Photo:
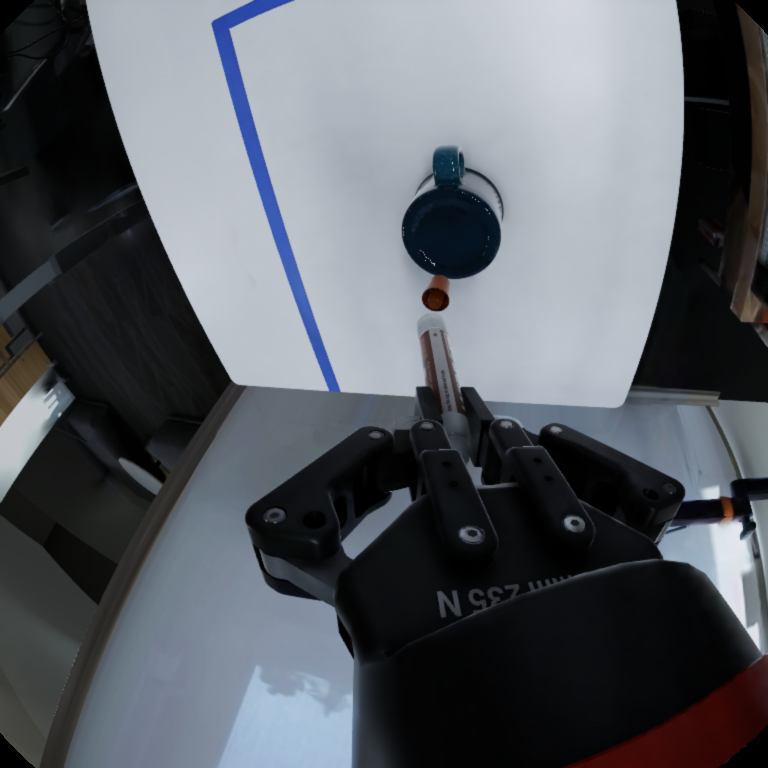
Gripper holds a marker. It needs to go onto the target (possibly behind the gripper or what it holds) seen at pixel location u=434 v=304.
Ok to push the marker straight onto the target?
No. Tilt the marker's rear end 14 degrees left and 6 degrees to the far side, pivoting on its leading end. Move the marker 1.7 mm left and 2.6 mm to the near side. Then guide it straight on.

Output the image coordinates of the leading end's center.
(431,325)

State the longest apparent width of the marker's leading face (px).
29

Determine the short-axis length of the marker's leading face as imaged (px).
24

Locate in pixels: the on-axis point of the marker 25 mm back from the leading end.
(435,349)

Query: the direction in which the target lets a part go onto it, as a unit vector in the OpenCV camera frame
[0.26, -0.69, 0.68]

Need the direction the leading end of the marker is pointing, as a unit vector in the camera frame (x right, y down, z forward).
[0.00, -0.67, 0.74]

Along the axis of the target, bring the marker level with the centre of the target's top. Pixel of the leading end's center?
(435,308)

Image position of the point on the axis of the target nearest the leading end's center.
(429,321)
